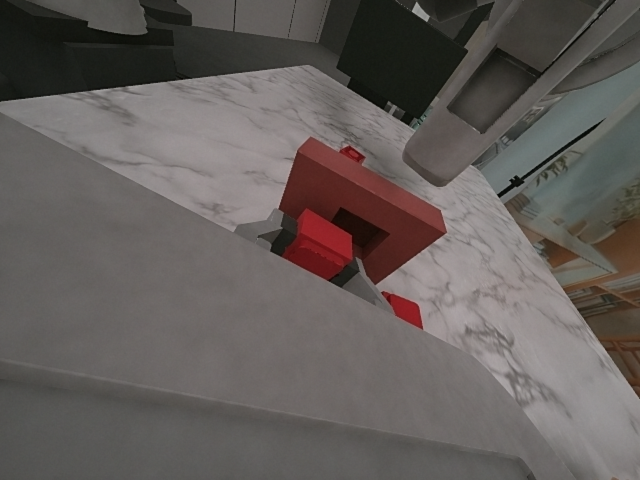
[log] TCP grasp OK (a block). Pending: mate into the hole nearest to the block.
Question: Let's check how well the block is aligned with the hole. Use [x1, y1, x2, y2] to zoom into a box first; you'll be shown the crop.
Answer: [200, 130, 440, 370]
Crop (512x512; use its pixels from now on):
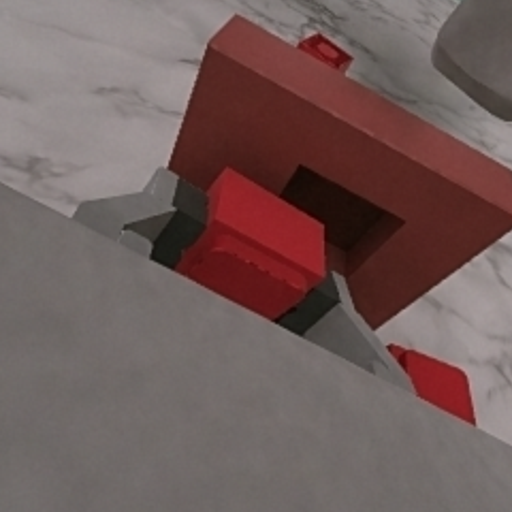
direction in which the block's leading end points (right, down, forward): [0.09, -0.71, 0.70]
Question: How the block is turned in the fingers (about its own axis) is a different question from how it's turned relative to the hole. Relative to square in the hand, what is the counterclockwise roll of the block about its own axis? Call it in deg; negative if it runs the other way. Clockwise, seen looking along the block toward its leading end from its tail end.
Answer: +2
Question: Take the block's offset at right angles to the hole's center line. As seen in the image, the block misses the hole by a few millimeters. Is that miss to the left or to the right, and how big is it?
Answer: To the left, 21.3 mm
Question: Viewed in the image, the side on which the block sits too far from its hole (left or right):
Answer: Left
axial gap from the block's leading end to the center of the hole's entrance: 6.4 mm
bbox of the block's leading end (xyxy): [171, 165, 324, 279]
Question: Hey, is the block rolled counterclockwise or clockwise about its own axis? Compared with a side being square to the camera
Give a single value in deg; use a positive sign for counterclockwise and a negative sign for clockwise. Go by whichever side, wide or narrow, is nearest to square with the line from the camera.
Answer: -27
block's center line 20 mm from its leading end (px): (236, 285)
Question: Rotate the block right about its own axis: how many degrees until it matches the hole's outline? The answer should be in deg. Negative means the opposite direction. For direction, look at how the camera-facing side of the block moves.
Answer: -11
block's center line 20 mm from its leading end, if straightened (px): (222, 282)
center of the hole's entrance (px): (323, 230)
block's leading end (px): (245, 229)
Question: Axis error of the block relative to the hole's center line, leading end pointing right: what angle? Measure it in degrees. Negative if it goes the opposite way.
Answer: -10
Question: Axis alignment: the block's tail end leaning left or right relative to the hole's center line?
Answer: right
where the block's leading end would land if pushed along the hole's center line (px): (251, 215)
